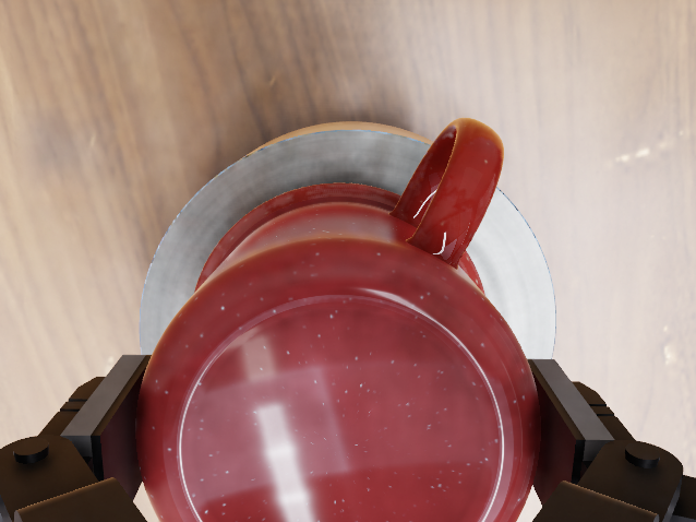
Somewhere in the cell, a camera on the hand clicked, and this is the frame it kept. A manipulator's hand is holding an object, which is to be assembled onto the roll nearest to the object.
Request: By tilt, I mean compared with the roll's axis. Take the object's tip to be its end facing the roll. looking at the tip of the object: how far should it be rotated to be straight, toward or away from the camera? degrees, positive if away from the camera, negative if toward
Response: -4.4°

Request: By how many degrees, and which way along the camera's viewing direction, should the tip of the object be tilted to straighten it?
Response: 4.4° toward the camera

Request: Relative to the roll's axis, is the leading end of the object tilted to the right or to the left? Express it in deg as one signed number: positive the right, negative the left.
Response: -0.9

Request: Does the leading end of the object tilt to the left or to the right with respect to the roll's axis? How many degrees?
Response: 0.9° left

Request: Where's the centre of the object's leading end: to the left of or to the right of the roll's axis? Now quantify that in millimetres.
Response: 2.4 mm left

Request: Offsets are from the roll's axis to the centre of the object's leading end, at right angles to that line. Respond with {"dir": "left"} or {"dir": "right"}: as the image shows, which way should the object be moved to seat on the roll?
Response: {"dir": "right"}

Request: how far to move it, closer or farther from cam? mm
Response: farther, 10.5 mm

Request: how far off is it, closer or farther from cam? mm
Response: closer, 10.5 mm

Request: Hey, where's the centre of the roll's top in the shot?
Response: [346, 344]

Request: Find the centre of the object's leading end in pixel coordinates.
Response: [339, 331]

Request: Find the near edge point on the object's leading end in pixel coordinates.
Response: [345, 182]

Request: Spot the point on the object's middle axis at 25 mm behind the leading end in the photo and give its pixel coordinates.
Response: [339, 358]

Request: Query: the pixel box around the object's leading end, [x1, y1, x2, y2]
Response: [191, 183, 487, 468]

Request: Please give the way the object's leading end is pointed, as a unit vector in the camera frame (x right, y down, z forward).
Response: [-0.01, -0.18, 0.98]

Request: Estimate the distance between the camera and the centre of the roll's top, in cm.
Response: 22.4 cm

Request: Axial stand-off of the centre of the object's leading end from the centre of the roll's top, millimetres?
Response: 16.1 mm

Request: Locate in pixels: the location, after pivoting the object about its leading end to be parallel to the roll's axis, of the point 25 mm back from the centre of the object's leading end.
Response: [337, 365]

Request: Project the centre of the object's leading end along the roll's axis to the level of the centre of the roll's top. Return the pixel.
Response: [340, 314]
